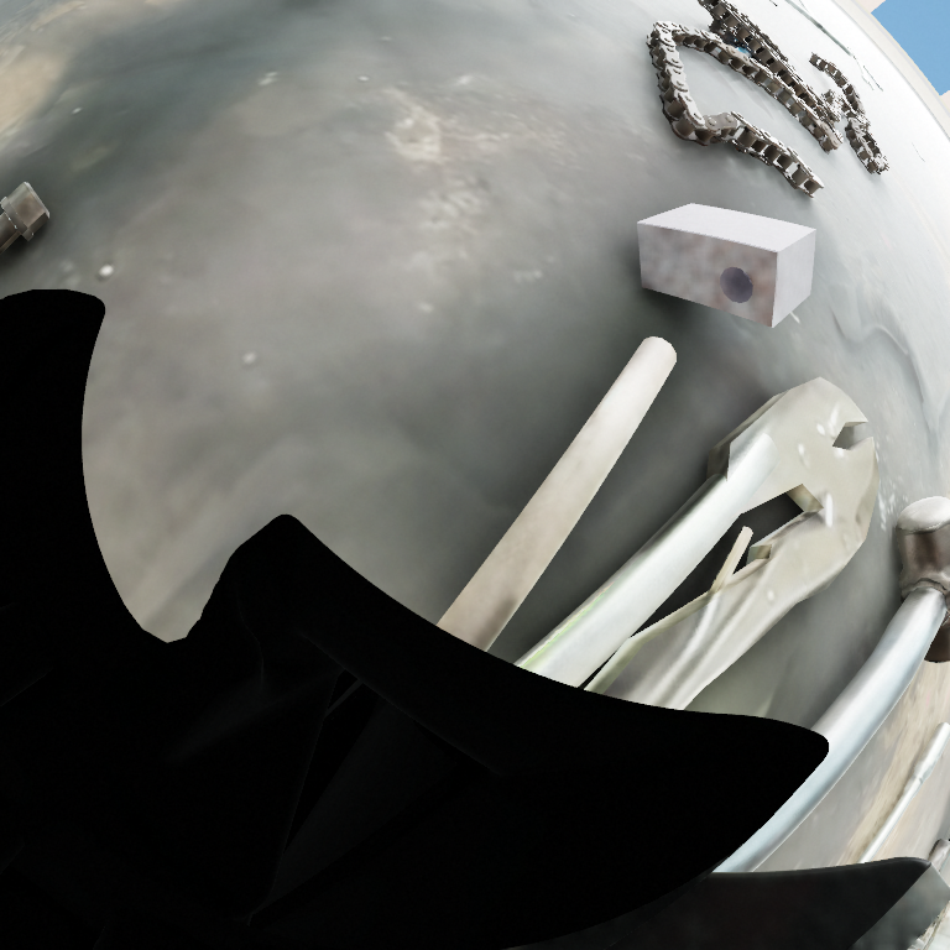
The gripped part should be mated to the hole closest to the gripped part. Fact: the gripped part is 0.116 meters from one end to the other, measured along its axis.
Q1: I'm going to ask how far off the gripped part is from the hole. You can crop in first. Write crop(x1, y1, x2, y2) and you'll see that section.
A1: crop(540, 210, 860, 530)
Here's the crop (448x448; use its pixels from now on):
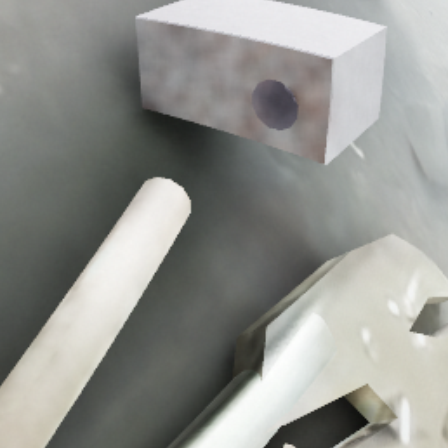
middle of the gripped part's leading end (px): [167, 196]
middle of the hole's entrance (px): [274, 105]
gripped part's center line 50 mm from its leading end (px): [33, 400]
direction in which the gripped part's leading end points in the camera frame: [0.59, -0.71, 0.38]
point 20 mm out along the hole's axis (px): [228, 134]
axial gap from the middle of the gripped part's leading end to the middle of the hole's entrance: 36.1 mm
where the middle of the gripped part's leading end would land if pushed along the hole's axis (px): [260, 133]
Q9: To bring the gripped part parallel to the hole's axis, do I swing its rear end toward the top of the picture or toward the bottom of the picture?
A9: up
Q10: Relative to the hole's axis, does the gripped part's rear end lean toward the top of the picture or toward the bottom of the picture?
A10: down
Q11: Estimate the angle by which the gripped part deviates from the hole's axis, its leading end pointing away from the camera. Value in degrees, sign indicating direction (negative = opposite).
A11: 5
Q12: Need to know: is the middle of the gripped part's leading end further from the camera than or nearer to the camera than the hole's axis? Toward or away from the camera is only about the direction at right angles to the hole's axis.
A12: further
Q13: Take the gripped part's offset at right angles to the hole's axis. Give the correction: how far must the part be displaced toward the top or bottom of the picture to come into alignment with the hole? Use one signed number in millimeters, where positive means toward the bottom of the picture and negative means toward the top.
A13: -3.3 mm
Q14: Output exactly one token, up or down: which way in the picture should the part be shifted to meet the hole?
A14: up
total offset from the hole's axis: 8.3 mm
